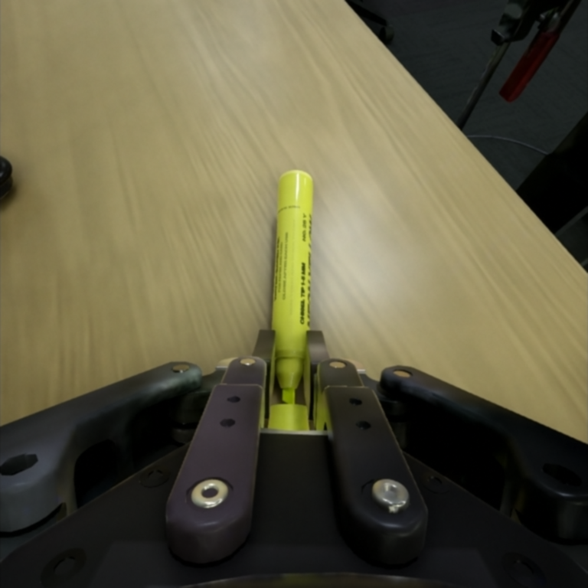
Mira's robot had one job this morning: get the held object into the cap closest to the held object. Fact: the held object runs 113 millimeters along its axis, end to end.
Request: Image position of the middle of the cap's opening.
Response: [288, 407]
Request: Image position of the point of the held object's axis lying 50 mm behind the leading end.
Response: [294, 293]
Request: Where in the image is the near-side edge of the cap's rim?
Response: [288, 404]
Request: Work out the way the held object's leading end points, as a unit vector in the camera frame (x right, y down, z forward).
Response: [-0.03, 0.94, -0.33]
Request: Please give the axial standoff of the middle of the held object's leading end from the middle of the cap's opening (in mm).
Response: 1 mm
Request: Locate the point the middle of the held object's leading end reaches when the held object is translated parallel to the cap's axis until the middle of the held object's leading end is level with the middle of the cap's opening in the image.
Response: [290, 408]
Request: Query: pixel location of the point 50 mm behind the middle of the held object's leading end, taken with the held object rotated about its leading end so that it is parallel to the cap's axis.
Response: [291, 298]
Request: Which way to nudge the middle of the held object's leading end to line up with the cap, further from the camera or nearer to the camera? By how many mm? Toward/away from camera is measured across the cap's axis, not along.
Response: Can't tell exactly from this view: somewhere between 12 mm nearer and 1 mm nearer. I'd look again from closer, or from another side.
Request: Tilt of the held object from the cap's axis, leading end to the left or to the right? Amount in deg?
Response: Left, 1°
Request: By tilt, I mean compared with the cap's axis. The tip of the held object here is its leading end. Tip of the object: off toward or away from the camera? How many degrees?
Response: Away, 7°
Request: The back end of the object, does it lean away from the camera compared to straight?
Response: No
